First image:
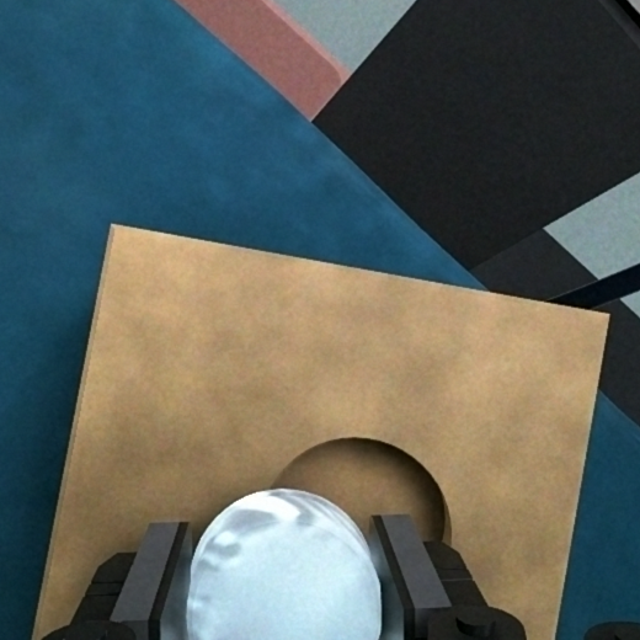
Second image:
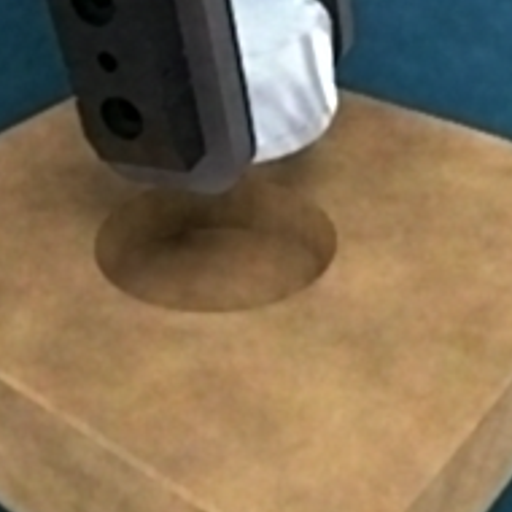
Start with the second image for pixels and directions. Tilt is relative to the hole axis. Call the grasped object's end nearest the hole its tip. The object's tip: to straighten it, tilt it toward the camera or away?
Toward, by 3°.

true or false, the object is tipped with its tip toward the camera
false

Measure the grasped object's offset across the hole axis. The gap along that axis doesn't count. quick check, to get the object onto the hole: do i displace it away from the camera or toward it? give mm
toward the camera, 13 mm

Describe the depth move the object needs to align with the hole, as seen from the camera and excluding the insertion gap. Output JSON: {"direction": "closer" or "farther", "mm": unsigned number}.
{"direction": "closer", "mm": 13}

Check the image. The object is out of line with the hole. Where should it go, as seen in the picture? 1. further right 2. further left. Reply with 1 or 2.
2

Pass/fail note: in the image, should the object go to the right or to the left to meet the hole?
To the left

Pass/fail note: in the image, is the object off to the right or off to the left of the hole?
Off to the right
